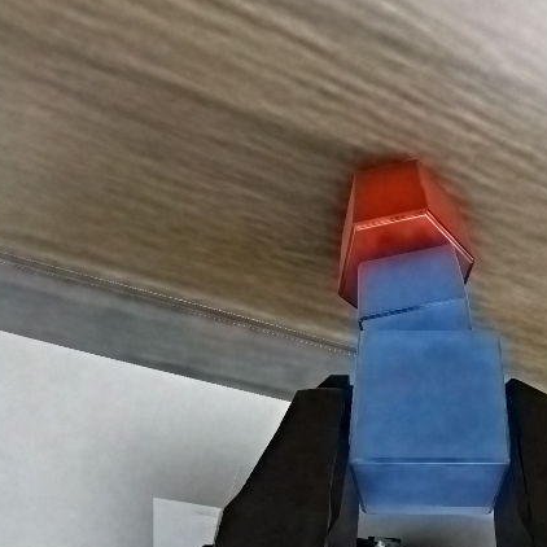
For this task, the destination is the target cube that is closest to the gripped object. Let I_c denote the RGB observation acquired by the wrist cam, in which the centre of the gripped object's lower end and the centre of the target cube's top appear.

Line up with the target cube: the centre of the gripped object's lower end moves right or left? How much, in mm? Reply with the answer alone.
left, 0.9 mm
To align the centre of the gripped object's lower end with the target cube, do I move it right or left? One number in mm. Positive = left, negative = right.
0.9
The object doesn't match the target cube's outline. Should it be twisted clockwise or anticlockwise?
anticlockwise
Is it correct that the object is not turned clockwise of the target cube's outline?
No
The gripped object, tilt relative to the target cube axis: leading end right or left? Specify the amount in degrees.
right, 6°
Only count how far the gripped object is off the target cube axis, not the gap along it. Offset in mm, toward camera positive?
8.2 mm
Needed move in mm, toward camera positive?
-8.2 mm
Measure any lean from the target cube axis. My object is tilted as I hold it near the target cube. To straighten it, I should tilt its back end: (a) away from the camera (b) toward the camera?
b
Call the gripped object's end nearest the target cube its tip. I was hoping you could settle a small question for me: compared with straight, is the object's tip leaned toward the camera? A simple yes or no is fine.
Yes
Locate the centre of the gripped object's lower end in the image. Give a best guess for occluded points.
[427, 369]
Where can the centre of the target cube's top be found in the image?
[422, 354]
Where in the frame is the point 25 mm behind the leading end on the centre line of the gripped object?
[428, 471]
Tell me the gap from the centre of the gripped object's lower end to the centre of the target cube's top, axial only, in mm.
16.2 mm
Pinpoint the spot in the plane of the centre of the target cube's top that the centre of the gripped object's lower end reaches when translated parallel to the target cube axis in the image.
[422, 328]
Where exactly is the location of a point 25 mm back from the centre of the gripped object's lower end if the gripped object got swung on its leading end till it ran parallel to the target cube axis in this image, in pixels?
[438, 451]
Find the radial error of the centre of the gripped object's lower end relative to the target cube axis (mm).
8.2 mm
